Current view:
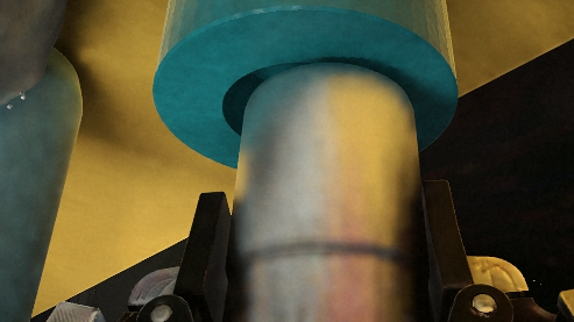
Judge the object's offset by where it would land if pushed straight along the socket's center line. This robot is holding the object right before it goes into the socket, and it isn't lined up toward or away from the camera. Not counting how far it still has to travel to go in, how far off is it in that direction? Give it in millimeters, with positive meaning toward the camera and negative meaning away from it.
+7.2 mm
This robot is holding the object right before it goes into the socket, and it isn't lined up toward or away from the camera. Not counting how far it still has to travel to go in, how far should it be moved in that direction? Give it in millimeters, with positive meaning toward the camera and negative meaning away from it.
-7.2 mm
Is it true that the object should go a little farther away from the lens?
Yes
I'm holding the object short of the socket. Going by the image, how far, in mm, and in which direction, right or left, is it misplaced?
7.9 mm, right
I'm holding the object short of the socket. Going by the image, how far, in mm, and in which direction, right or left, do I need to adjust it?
7.9 mm, left
